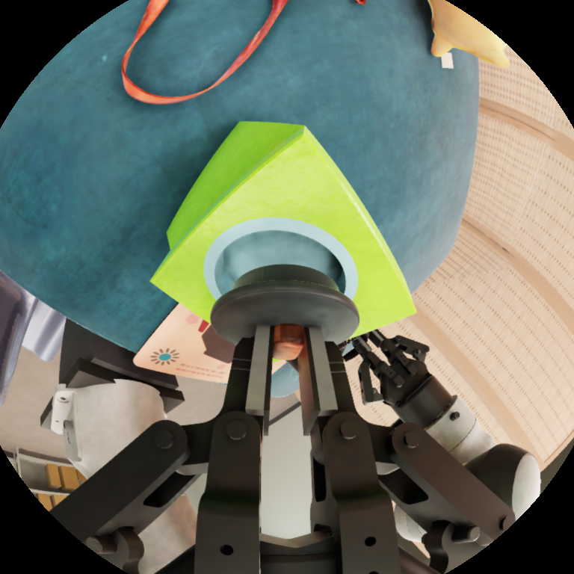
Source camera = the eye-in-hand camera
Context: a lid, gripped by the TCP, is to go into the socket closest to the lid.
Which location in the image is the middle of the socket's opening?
[278, 287]

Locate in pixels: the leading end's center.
[285, 299]

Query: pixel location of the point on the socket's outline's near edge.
[285, 230]

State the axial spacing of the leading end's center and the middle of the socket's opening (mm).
7.0 mm

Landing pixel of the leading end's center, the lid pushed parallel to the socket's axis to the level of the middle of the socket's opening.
[286, 288]

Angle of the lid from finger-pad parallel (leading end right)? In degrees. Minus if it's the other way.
-1

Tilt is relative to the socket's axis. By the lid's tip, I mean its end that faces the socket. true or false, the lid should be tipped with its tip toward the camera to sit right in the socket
false

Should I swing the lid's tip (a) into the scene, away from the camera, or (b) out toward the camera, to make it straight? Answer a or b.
a

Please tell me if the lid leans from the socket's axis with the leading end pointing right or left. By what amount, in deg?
Left, 5 degrees

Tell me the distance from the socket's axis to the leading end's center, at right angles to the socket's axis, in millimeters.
3.6 mm
